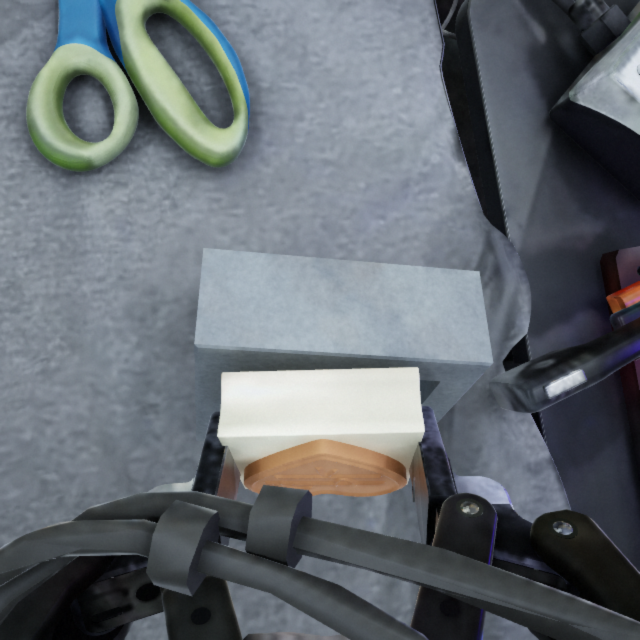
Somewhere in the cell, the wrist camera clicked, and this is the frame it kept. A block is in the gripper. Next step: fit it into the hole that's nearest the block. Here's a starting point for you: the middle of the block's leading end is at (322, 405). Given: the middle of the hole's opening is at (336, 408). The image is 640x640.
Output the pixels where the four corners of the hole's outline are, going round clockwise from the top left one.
(261, 370), (440, 381), (394, 438), (249, 431)

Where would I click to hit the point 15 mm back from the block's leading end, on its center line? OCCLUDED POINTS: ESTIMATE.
(323, 455)

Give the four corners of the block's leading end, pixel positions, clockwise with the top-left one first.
(221, 371), (418, 366), (403, 431), (247, 435)

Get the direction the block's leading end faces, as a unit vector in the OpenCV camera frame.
[-0.01, -0.87, 0.48]

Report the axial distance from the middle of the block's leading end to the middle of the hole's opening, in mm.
5.4

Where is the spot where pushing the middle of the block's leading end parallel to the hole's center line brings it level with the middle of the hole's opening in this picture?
(322, 388)

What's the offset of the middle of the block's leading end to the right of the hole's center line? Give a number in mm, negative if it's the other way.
-4.3

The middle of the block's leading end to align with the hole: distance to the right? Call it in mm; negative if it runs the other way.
4.3

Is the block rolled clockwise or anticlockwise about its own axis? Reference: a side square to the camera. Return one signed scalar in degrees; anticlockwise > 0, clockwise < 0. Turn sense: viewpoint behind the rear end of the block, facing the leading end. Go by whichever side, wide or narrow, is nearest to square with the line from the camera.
1

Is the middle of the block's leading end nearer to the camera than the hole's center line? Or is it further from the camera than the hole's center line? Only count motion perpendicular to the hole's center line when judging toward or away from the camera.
nearer

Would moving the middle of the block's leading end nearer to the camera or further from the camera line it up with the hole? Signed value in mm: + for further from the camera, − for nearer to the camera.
17.1

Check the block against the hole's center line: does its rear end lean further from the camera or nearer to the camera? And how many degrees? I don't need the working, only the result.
0°

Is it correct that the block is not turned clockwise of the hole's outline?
Yes

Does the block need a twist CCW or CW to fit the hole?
It needs an 11° twist CW.
